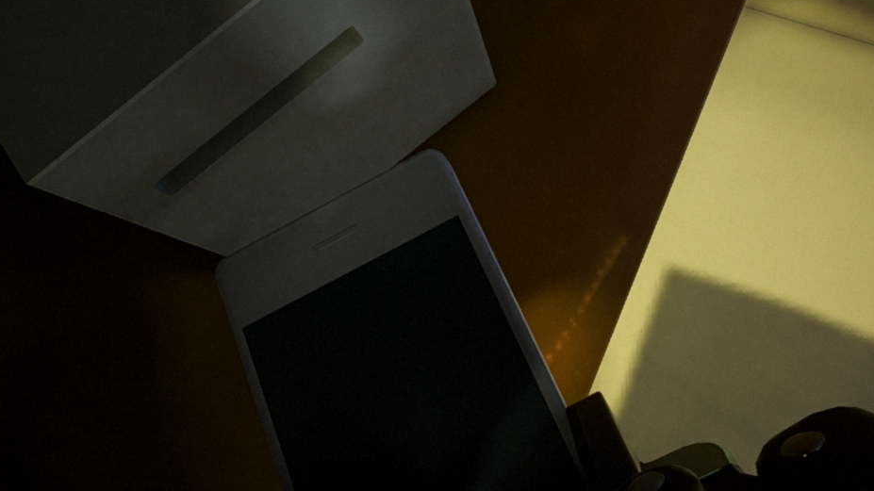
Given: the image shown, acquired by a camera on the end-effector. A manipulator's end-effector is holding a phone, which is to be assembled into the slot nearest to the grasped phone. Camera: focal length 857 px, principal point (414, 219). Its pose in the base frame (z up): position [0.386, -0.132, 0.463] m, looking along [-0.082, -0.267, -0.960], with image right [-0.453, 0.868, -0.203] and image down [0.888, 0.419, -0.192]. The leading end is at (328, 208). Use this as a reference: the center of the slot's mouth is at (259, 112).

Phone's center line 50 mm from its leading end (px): (422, 440)
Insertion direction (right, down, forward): [-0.59, -0.76, 0.28]
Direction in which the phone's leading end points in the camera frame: [-0.37, -0.83, 0.42]
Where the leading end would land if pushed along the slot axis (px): (259, 113)

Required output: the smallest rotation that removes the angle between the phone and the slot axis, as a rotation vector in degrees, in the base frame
[-9, 4, 12]

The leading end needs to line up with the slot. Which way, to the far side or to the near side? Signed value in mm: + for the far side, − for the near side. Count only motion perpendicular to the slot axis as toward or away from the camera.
-0.2

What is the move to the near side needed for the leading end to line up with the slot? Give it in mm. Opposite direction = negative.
0.2

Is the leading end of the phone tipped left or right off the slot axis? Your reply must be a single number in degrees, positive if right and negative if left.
13

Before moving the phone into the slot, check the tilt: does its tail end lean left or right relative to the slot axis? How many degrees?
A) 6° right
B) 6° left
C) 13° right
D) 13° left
D

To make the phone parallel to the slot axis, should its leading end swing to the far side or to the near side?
Near side
